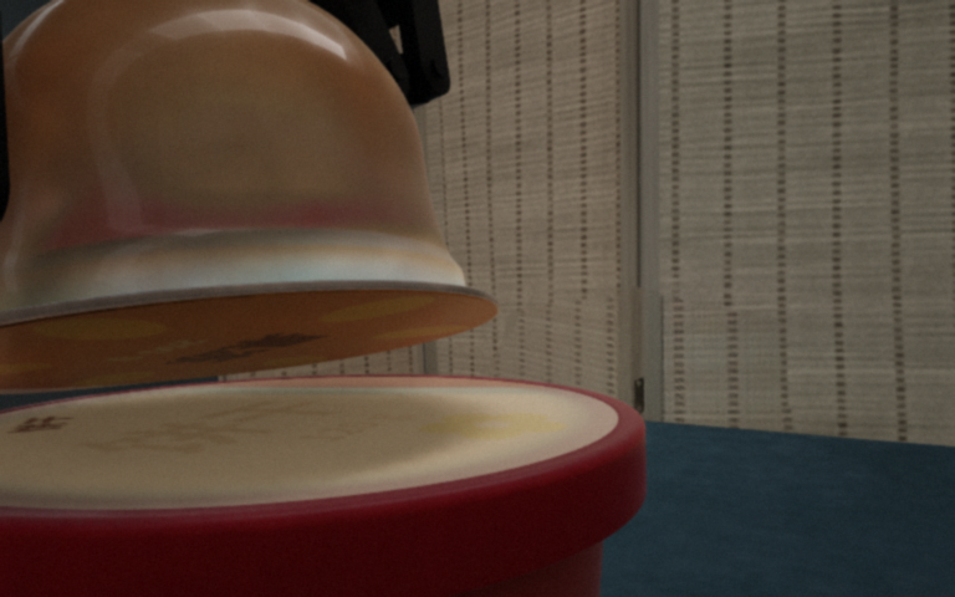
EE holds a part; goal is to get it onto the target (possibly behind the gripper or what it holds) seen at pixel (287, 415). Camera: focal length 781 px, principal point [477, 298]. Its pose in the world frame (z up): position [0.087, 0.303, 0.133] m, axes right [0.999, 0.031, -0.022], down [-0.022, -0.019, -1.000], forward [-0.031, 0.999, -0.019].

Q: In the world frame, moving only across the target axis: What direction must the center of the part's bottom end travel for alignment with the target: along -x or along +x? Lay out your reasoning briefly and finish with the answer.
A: Move right ≈ 13.2 mm, along [0.95, 0.32, 0.00]
Move farther from the camera ≈ 3.6 mm, along [-0.32, 0.95, 0.00]
x: 13.2 × 0.95 + 3.6 × -0.32 = 11.4 mm
Answer: +x
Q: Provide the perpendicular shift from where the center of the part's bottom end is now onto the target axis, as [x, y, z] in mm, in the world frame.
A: [11.4, 7.6, 0.0]
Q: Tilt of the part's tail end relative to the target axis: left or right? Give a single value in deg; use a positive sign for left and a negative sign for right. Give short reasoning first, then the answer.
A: Lower end at [202, 354]
50 mm back along its center line: [176, 64]
If it were straight, that would be at [193, 42]
The difference has a component of 20.6 px left
At about 6.47 px/mm, that's 20.6 / 6.47 = 3.2 mm
Its tail end leans asin(3.2 / 50) = 4° that way, so its lower end points right
Answer: 4
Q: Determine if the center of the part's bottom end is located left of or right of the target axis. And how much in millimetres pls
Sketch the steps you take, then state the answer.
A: Lower end at [202, 354], target at [287, 415]
Gap along the axis ≈ 11.3 mm
Pushed straight on, it lands at [204, 424]
Its miss has a component of 83.5 px left
Scale that way ≈ 6.31 px/mm
Offset = 83.5 / 6.31 = 13.2 mm
Answer: 13.2 mm left
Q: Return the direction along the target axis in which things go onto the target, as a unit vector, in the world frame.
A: [0.00, 0.00, -1.00]
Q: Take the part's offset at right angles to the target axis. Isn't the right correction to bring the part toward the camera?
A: No
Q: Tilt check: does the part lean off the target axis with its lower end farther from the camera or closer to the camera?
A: Closer
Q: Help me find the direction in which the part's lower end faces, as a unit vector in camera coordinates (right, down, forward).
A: [0.14, 0.98, -0.15]
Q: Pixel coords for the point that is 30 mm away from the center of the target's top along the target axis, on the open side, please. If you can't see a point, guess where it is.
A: [282, 239]
